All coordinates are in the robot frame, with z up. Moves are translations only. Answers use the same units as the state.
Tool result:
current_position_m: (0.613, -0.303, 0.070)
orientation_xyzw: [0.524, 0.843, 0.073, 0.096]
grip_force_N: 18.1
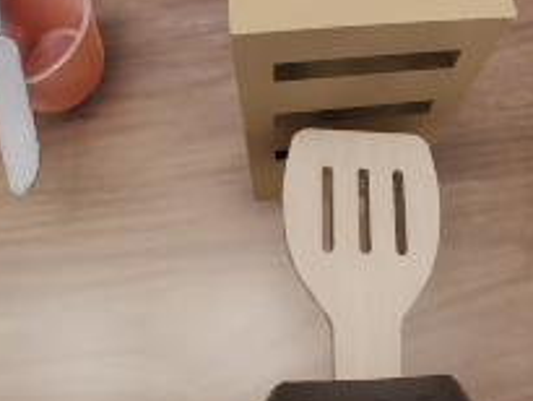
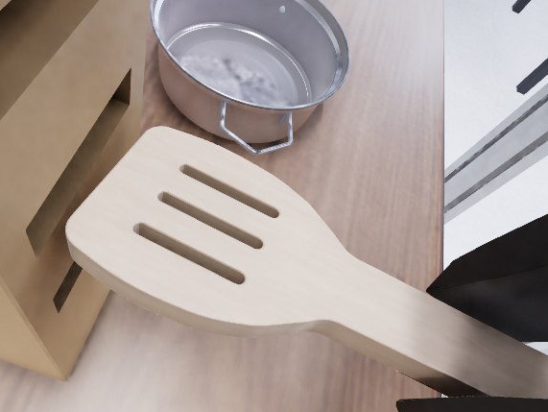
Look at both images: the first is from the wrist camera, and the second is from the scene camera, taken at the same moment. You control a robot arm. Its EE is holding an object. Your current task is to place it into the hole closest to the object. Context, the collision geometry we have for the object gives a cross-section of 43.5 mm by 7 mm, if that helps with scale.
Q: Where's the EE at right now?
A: (0.613, -0.303, 0.070)
